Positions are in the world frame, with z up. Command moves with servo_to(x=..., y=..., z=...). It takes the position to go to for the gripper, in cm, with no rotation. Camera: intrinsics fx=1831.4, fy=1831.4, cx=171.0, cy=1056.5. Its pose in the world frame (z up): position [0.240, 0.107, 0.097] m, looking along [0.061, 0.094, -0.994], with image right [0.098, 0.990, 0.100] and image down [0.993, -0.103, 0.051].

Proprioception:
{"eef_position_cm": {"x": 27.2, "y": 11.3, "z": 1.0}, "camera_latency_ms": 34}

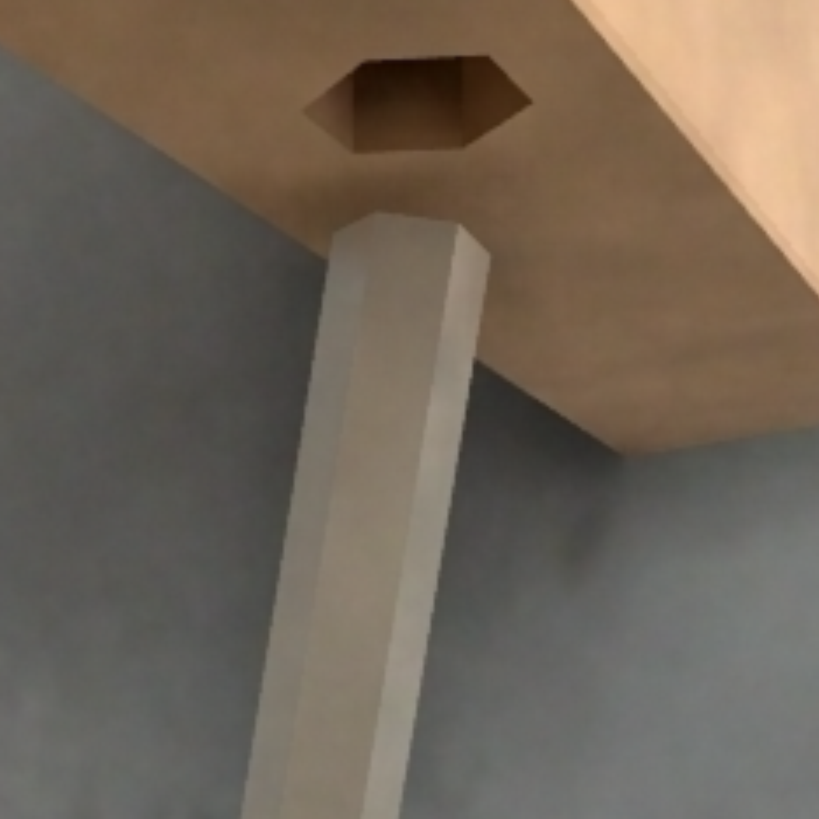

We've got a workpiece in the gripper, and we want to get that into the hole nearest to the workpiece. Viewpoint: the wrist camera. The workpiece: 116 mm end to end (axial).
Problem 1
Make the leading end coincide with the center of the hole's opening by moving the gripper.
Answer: servo_to(x=27.0, y=11.1, z=1.9)
